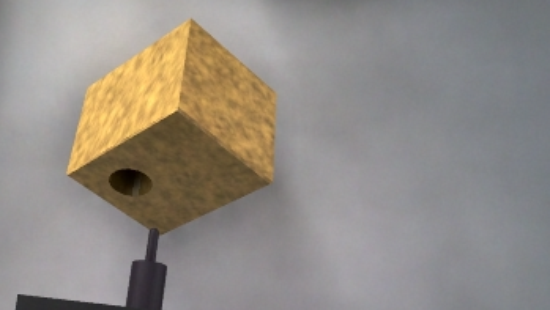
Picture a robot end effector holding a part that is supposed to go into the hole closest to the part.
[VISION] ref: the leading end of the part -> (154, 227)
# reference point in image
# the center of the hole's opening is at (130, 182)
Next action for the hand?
Tilt the part's back end 19° nearer to the camera, pivoting on its leading end. Shift the part 6.9 mm to the left. Then push it straight in.

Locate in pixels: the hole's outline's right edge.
(152, 186)

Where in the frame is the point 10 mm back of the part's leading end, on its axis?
(148, 272)

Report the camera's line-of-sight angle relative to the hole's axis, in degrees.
53°

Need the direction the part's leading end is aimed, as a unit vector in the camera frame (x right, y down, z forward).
[0.13, -0.93, 0.35]

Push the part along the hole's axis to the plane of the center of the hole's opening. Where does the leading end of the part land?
(160, 188)
